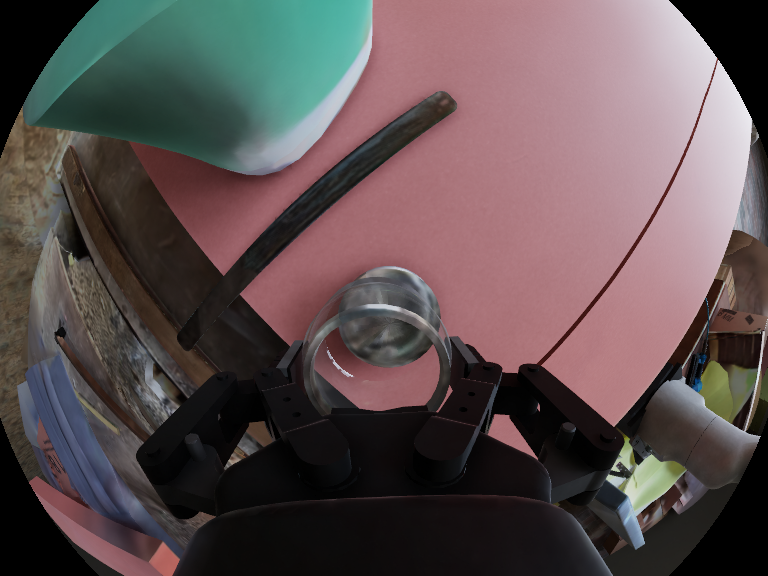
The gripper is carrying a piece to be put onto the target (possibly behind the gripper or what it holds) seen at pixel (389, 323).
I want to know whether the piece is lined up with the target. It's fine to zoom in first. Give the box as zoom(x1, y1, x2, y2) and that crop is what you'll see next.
zoom(290, 230, 450, 390)
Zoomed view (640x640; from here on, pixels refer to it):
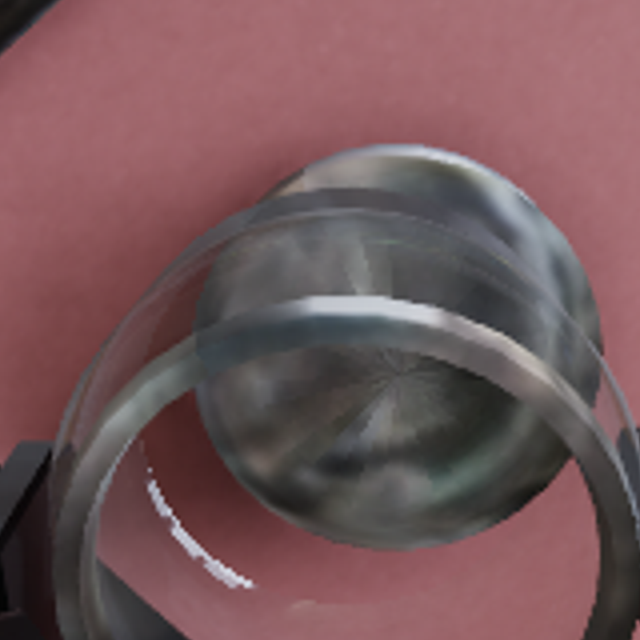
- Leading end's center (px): (348, 419)
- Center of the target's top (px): (397, 372)
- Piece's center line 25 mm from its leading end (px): (347, 476)
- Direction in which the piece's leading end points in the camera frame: [-0.02, -0.16, 0.99]
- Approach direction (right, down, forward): [-0.01, -0.17, 0.98]
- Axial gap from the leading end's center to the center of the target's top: 4 mm
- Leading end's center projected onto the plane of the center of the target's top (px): (348, 411)
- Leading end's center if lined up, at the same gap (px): (397, 378)
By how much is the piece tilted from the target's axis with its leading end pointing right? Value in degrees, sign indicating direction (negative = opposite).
-1
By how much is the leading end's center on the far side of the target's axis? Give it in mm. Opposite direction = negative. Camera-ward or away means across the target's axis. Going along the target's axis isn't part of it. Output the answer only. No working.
7
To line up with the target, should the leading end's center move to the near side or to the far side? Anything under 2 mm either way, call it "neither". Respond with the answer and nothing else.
Near side
